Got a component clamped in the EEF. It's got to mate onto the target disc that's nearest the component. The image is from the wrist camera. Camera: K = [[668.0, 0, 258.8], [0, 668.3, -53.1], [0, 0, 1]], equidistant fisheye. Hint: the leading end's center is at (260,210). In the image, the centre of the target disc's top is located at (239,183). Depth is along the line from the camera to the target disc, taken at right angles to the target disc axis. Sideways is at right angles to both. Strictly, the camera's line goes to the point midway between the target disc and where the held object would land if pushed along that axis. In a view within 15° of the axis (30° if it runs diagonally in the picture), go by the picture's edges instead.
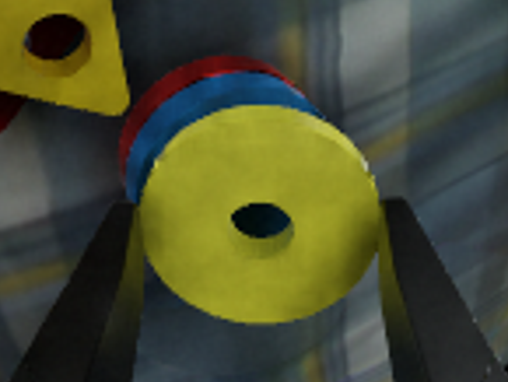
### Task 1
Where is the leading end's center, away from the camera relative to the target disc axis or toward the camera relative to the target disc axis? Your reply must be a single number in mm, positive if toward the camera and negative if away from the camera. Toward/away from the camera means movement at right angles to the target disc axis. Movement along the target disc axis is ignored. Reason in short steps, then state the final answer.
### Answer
Leading end at (260,210), target disc at (239,183)
Gap along the axis ≈ 10.8 mm
Pushed straight on, it lands at (238,181)
Its miss has a component of 2.6 px toward the camera
Scale that way ≈ 3.68 px/mm
Offset = 2.6 / 3.68 = 0.7 mm
Answer: 0.7
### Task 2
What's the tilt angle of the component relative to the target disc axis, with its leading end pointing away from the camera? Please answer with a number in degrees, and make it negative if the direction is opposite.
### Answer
21
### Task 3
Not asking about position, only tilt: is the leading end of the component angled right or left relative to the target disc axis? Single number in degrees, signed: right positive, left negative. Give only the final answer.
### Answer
18
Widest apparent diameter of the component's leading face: 230 px
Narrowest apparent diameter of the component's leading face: 197 px
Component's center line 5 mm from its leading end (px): (260,223)
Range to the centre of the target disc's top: 13.8 cm
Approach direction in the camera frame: [-0.41, -0.24, 0.88]
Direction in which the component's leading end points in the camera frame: [0.03, -0.11, 0.99]
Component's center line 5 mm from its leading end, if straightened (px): (272,225)
